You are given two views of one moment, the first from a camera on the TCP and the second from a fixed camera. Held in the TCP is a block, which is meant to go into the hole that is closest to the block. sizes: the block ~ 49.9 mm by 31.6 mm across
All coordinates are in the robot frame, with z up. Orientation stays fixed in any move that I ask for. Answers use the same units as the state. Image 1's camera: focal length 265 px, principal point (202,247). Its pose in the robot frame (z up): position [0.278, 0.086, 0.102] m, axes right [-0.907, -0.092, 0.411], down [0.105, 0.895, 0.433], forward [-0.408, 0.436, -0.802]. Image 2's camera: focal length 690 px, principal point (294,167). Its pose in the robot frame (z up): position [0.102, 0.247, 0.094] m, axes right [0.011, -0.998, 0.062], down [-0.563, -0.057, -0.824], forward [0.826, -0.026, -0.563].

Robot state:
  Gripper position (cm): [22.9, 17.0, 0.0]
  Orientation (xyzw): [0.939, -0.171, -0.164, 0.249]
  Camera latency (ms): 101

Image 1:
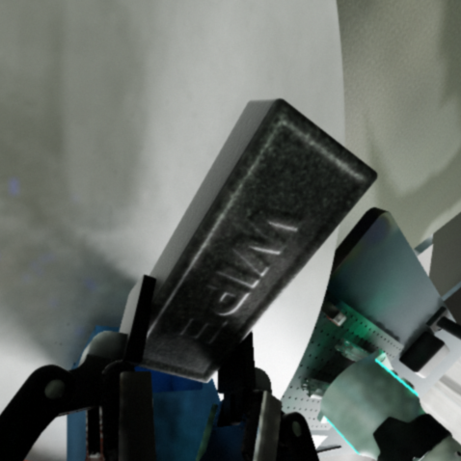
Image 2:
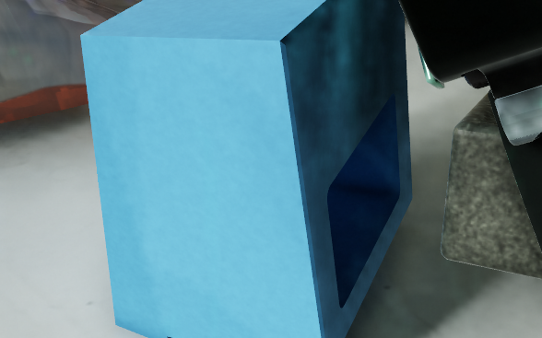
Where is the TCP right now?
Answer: [22.9, 17.0, 0.0]
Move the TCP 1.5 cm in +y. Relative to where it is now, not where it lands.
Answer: [0.0, 1.5, 0.0]
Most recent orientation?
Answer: [0.939, -0.171, -0.164, 0.249]
